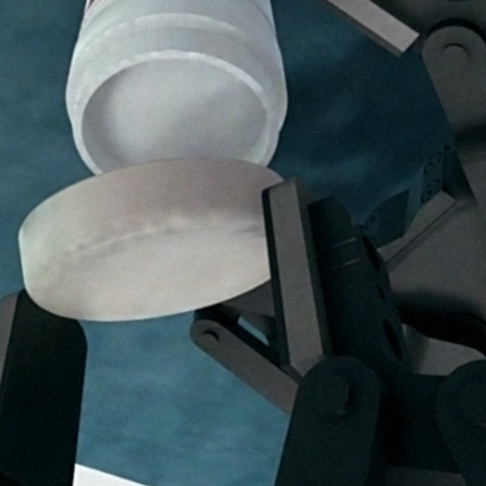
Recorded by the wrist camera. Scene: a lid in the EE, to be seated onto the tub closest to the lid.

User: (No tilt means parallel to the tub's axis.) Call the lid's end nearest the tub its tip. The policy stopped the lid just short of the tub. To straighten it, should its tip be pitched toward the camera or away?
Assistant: Its tip should be pitched away from the camera.

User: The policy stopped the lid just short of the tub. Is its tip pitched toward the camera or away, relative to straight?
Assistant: Its tip is pitched toward the camera.

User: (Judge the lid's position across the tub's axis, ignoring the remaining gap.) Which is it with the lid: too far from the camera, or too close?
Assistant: Too far from the camera, 9.3 mm.

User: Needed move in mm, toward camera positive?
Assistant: 9.3 mm

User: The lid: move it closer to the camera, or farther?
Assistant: Closer

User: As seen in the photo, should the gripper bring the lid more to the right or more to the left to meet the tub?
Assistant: It should bring it more to the right.

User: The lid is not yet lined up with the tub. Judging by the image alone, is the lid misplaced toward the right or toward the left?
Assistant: Toward the left

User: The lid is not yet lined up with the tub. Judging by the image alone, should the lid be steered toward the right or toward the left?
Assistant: Toward the right

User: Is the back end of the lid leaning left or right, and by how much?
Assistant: Right, 13°

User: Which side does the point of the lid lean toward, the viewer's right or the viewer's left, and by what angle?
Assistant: The viewer's left, 13°

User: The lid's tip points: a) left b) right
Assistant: a
